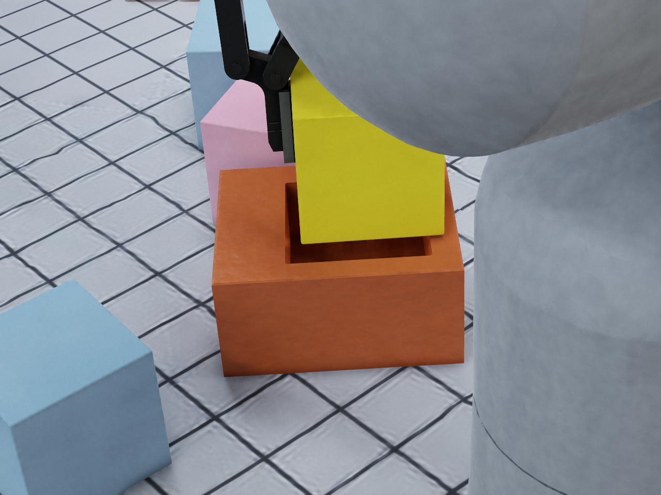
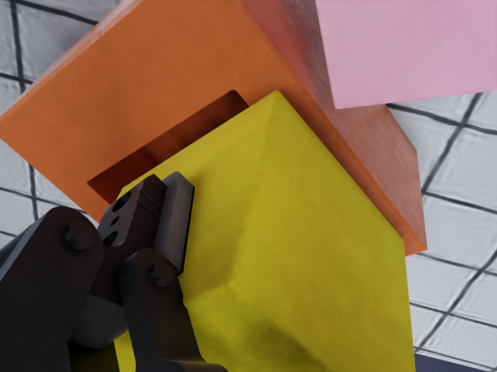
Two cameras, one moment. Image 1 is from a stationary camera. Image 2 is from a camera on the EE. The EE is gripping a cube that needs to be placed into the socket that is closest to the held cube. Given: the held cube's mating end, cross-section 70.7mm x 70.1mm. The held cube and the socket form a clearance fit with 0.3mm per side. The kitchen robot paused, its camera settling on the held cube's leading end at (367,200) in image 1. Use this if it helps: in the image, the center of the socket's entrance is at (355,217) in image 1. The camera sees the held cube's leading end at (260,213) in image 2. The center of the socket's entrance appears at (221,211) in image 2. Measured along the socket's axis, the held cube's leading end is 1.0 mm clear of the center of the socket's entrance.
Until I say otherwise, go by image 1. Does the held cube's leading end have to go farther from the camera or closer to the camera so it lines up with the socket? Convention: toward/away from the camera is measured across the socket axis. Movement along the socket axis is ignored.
Closer
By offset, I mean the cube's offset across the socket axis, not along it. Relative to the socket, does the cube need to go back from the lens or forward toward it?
Forward toward the lens, 12.8 mm.
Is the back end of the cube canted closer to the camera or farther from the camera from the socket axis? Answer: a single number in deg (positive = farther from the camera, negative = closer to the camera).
+1
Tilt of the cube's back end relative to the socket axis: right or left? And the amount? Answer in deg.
0°
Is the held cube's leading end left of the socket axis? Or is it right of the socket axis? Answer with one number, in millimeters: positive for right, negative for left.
+6.5
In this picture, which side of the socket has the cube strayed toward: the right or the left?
It has strayed toward the right.
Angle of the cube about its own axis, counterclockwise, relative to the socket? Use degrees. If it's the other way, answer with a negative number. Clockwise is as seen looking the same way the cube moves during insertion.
+1
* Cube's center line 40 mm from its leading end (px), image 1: (365,133)
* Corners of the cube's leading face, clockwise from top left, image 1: (297,168), (429,160), (444,235), (301,245)
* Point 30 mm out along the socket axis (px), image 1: (353,167)
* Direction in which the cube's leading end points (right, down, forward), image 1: [0.05, 0.81, 0.59]
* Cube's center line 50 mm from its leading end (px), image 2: (233,337)
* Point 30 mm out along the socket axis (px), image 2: (200,276)
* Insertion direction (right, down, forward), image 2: [0.18, -0.64, 0.75]
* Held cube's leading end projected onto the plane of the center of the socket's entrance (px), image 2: (261,211)
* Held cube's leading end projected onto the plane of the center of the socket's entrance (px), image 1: (367,202)
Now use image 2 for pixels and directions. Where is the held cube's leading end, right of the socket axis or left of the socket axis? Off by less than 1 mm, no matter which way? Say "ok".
Right
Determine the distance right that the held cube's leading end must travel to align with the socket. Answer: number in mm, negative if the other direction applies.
-13.2
